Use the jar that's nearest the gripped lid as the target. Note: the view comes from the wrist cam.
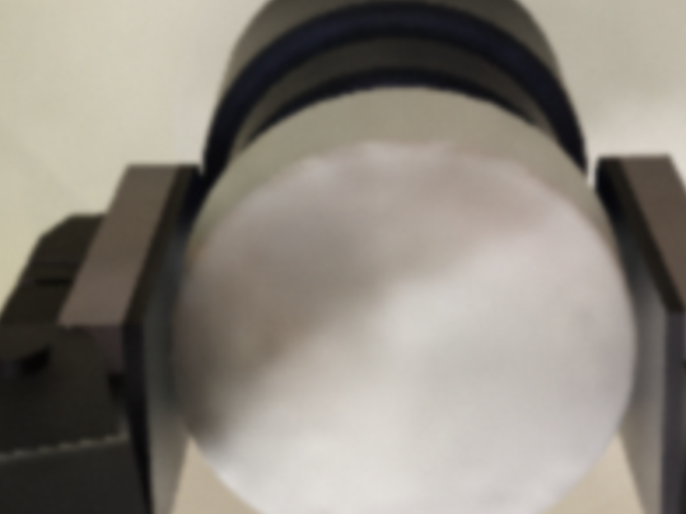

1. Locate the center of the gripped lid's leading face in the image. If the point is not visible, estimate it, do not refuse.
[402, 287]

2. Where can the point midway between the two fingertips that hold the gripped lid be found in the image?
[400, 273]

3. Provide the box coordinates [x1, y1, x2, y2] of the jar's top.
[218, 79, 573, 396]

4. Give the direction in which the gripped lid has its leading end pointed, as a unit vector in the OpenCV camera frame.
[-0.03, -0.29, 0.96]

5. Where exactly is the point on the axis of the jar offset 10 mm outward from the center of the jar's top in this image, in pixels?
[400, 295]

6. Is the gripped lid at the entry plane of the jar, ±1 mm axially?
no

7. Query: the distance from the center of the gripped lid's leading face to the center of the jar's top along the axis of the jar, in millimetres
6 mm

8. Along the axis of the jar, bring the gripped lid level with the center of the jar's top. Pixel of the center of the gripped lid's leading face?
[400, 258]

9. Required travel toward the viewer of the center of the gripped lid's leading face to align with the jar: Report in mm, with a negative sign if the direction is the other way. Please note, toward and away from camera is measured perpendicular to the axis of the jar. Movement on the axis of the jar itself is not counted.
2
